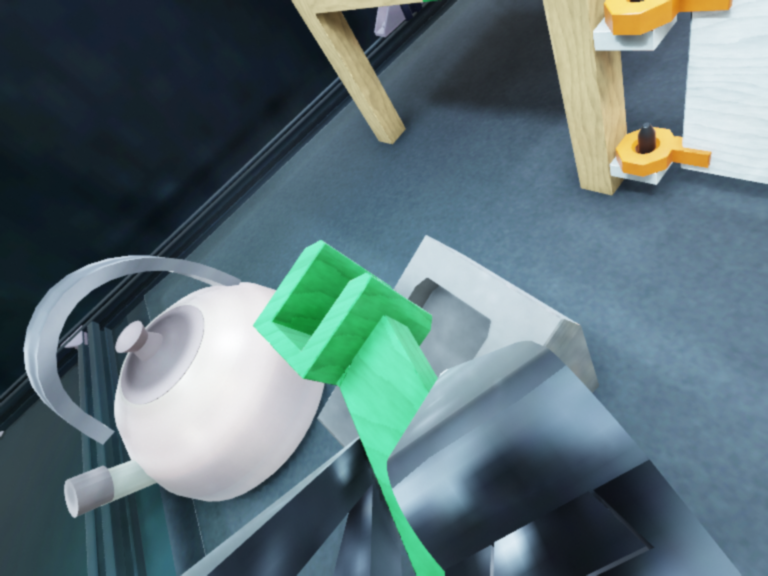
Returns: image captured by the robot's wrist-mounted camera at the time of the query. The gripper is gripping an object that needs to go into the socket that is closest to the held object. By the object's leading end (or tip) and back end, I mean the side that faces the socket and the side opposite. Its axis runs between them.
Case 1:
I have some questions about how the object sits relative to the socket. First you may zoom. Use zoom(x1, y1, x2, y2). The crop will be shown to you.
zoom(230, 180, 510, 460)
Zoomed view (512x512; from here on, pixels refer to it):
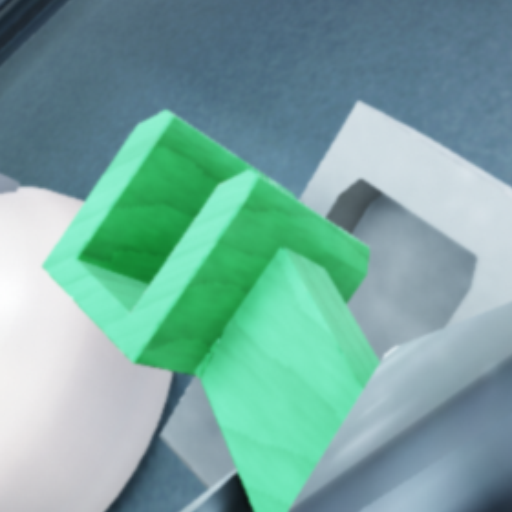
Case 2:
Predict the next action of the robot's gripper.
Swing the object's back end 10.4° toward the bottom of the picture, pivoting on its leading end. Move the object 13 mm to the near side. Then guide it straight in.
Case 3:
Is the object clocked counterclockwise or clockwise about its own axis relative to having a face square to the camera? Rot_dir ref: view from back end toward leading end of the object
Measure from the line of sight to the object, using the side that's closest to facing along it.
Clockwise
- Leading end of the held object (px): (285, 288)
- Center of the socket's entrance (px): (363, 298)
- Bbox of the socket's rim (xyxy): [257, 172, 487, 433]
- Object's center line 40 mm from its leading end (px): (142, 224)
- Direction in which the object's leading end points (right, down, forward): [0.48, 0.31, 0.82]
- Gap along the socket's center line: 5 mm
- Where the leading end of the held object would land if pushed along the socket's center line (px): (298, 289)
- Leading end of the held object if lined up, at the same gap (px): (351, 298)
